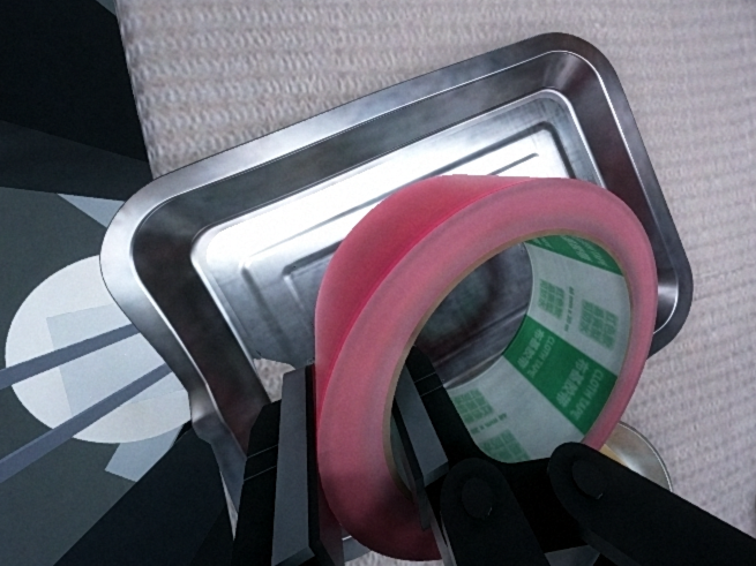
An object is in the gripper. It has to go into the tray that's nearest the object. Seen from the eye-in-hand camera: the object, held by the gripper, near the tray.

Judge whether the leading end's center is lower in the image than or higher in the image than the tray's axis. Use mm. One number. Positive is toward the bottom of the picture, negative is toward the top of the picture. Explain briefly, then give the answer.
Leading end at (456, 304), tray at (461, 275)
Gap along the axis ≈ 25.6 mm
Pushed straight in, it lands at (443, 291)
Its miss has a component of 15.3 px toward the bottom of the picture
Scale that way ≈ 2.04 px/mm
Offset = 15.3 / 2.04 = 7.5 mm
Answer: 7.5
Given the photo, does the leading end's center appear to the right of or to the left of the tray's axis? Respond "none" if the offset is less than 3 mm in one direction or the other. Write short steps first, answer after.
Leading end at (456, 304), tray at (461, 275)
Gap along the axis ≈ 25.6 mm
Pushed straight in, it lands at (443, 291)
Its miss has a component of 17.8 px to the left
Scale that way ≈ 1.99 px/mm
Offset = 17.8 / 1.99 = 8.9 mm
Answer: left
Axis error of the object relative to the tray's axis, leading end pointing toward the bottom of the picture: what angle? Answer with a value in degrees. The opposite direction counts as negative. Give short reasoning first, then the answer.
Leading end at (456, 304)
30 mm back along its center line: (502, 348)
If it were straight, that would be at (481, 331)
The difference has a component of 20.8 px toward the bottom of the picture
At about 3.39 px/mm, that's 20.8 / 3.39 = 6.1 mm
Its back end leans asin(6.1 / 30) = 12° that way, so its leading end points toward the top of the picture
Answer: -12
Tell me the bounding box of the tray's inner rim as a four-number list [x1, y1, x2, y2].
[110, 39, 690, 561]
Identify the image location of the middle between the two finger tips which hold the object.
(352, 394)
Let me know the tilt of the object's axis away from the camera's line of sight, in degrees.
38°
